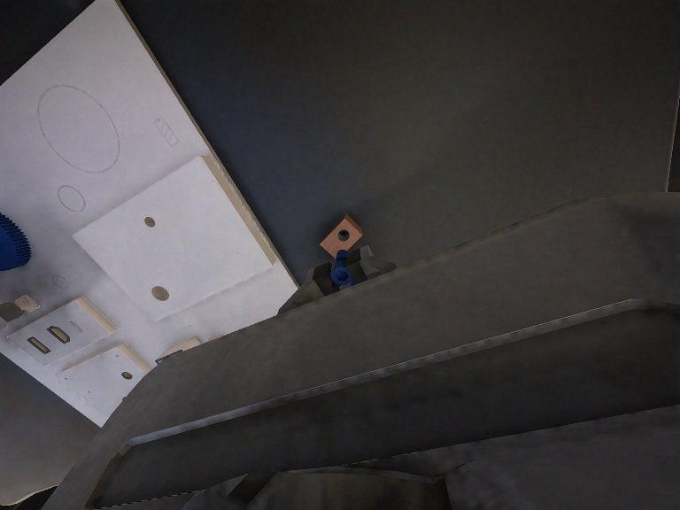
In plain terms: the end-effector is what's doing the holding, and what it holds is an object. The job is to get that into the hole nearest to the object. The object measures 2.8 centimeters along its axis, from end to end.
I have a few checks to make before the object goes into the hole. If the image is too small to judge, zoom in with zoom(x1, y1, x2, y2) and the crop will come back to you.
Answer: zoom(280, 210, 380, 310)
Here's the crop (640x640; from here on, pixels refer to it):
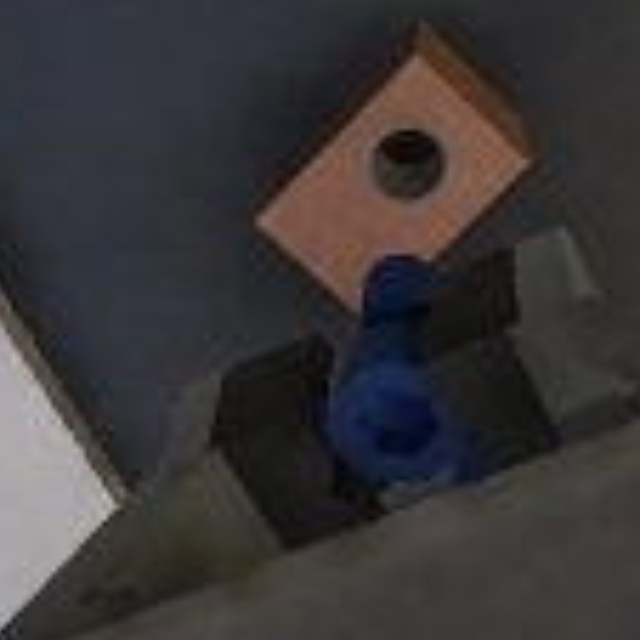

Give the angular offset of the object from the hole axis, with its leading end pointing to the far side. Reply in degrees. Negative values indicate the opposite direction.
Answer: -6.2

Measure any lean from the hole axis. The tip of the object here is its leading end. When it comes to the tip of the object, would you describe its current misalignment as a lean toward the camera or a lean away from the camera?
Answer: Toward

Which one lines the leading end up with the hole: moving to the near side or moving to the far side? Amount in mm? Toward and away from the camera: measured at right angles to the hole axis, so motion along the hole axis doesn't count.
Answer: near side, 3.3 mm
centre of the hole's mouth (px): (407, 165)
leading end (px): (401, 285)
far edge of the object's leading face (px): (400, 319)
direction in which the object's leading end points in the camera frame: [0.04, -0.46, 0.89]

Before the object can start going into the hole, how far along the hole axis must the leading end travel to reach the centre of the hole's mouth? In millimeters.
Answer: Hard to tell from this far: probably 30 to 50 mm. A closer look would help.
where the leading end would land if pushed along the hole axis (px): (406, 189)
